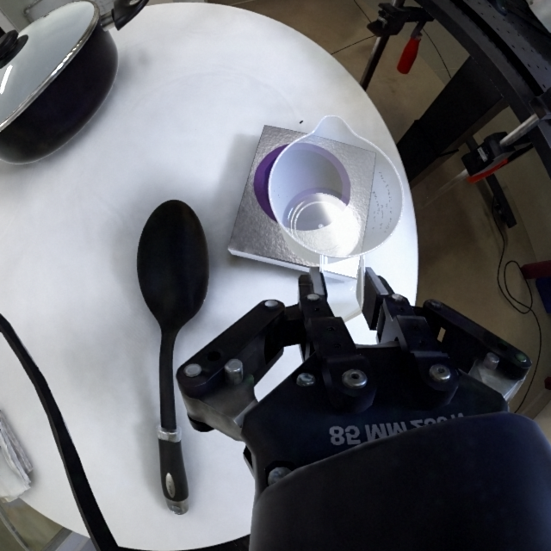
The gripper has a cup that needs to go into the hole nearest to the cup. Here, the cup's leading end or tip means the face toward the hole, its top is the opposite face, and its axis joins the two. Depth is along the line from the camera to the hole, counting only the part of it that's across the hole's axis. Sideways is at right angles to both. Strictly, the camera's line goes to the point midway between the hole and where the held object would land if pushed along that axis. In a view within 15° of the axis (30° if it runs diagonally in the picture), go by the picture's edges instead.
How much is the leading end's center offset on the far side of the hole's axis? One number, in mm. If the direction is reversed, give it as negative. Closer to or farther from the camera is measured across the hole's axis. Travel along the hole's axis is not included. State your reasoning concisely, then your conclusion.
Leading end at (320, 226), hole at (303, 183)
Gap along the axis ≈ 4.2 mm
Pushed straight in, it lands at (320, 227)
Its miss has a component of 33.9 px to the near side
Scale that way ≈ 1.03 px/mm
Offset = 33.9 / 1.03 = 32.9 mm
Answer: -32.9
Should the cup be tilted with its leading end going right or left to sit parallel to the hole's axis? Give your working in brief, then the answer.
Leading end at (320, 226)
50 mm back along its center line: (329, 207)
If it were straight, that would be at (333, 208)
The difference has a component of 3.3 px left
At about 1.43 px/mm, that's 3.3 / 1.43 = 2.3 mm
Its top leans asin(2.3 / 50) = 3° that way, so its leading end points right
Answer: Left
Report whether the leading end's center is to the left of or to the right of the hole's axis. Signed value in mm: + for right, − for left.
+29.5
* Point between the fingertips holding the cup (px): (338, 281)
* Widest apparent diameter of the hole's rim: 81 px
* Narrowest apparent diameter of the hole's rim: 71 px
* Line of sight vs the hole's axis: 25°
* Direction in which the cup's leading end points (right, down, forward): [0.03, 0.10, 0.99]
